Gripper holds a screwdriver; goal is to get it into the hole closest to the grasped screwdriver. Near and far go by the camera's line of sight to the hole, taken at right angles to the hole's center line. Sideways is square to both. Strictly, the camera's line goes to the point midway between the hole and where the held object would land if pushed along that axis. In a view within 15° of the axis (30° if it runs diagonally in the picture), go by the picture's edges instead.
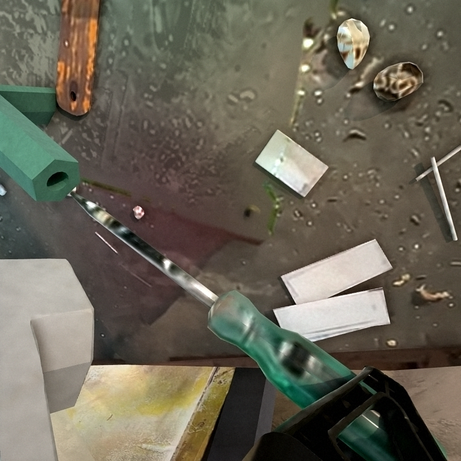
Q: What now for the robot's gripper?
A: Tilt the screwdriver's back end 4° down in the image, pivoting on its leading end. Move the screwdriver 9.6 mm closer to the camera. Then slide it straight in.
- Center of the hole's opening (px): [57, 181]
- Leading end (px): [71, 193]
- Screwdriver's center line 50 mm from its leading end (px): [155, 258]
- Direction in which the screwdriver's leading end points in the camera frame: [-0.80, -0.55, 0.26]
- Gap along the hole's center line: 1.1 mm
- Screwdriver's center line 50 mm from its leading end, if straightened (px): [150, 264]
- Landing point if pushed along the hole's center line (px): [70, 191]
